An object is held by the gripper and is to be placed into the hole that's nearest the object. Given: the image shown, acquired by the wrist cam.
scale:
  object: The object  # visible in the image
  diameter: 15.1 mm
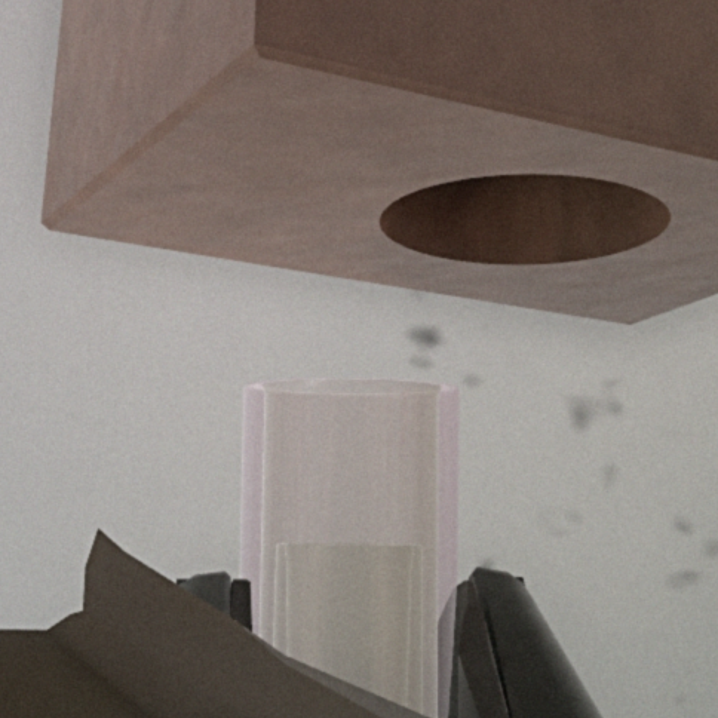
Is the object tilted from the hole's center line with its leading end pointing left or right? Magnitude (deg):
Right, 0.2 degrees
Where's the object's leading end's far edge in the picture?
[357, 394]
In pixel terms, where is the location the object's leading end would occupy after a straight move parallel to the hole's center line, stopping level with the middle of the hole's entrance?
[354, 231]
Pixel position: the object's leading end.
[351, 386]
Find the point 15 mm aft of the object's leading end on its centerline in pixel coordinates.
[348, 611]
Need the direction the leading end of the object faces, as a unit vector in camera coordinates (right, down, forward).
[0.01, -0.97, 0.26]
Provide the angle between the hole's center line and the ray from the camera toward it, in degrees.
72.0 degrees
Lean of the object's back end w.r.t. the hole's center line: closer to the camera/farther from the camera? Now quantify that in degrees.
Farther, 8.0 degrees
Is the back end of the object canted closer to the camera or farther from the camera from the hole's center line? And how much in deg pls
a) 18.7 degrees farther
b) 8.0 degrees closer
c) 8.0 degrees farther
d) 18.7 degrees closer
c
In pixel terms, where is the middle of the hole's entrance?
[524, 223]
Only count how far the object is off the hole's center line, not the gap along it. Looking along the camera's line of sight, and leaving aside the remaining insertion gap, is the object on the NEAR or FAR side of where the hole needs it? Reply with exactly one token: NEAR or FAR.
FAR
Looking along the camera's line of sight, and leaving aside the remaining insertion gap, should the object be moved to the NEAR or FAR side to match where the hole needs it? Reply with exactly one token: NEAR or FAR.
NEAR
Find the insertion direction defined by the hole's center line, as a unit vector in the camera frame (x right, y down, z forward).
[0.01, -0.92, 0.39]
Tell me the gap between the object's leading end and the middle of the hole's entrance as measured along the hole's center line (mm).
11 mm
